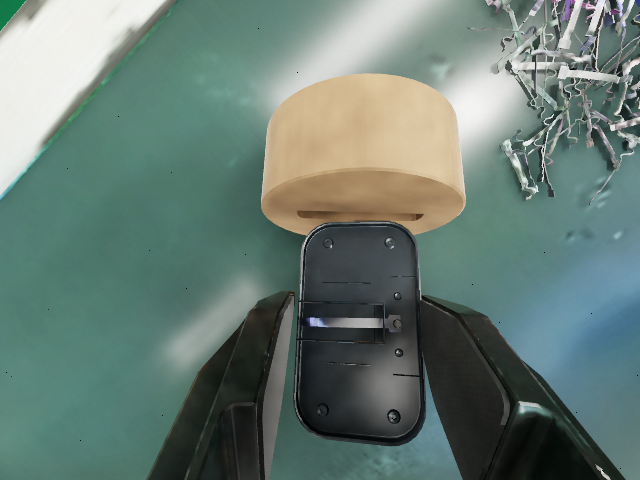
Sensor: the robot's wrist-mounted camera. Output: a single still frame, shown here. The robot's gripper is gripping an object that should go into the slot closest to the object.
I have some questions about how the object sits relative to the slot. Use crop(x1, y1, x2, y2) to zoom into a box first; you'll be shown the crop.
crop(170, 150, 500, 480)
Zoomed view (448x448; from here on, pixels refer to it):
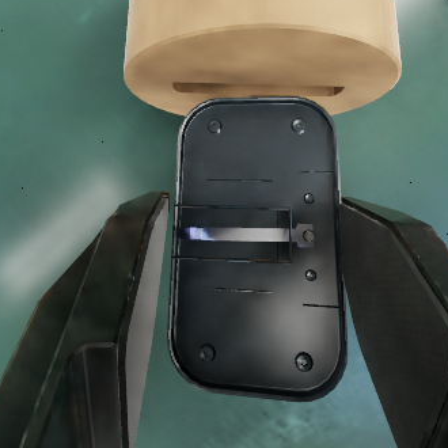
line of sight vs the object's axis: 72°
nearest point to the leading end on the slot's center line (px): (256, 97)
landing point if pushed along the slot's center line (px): (255, 91)
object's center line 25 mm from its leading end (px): (255, 193)
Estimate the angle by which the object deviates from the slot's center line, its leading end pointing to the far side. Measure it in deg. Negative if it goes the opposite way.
0
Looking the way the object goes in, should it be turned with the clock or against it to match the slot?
With it
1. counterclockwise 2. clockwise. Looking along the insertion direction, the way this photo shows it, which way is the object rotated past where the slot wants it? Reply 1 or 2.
1
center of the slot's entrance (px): (256, 89)
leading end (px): (255, 99)
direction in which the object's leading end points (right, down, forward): [0.04, -0.96, 0.26]
